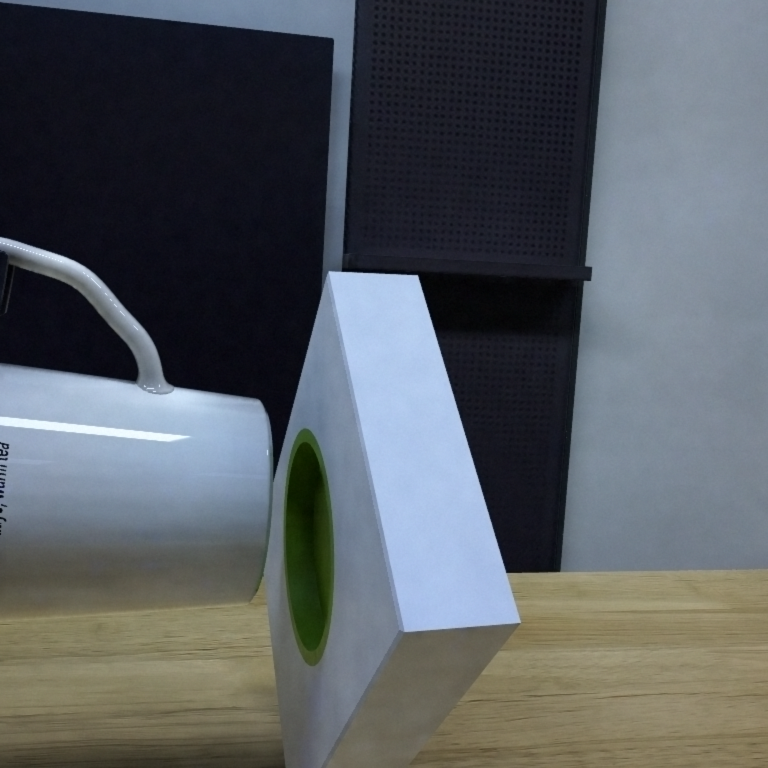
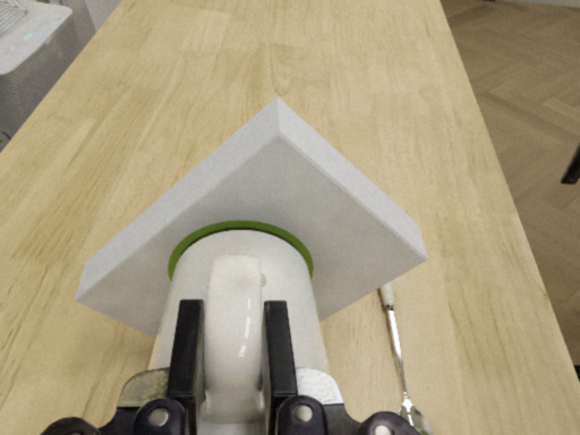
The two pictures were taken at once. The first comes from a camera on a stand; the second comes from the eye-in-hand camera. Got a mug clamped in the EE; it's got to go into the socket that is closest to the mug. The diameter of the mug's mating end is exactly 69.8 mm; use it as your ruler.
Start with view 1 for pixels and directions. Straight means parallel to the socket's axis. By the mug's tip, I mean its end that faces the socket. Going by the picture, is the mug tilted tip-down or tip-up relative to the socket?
tip-down
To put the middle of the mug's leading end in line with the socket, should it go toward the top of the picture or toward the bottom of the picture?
down
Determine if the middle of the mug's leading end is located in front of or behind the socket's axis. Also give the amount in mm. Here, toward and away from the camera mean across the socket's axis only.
in front, 5 mm
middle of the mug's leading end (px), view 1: (255, 500)
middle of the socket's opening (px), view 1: (305, 544)
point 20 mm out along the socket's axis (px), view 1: (247, 547)
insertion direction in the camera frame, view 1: [0.95, 0.01, 0.30]
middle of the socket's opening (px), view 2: (241, 272)
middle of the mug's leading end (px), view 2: (242, 278)
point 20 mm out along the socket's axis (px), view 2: (241, 301)
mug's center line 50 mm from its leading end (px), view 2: (240, 360)
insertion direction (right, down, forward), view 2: [-0.06, -0.68, 0.73]
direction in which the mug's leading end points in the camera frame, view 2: [-0.05, -0.63, 0.77]
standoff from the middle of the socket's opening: 18 mm
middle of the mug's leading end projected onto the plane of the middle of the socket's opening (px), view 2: (242, 252)
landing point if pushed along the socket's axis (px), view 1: (307, 498)
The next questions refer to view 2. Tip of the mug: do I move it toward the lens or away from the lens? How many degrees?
Toward the lens, 4°
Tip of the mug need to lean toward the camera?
Yes
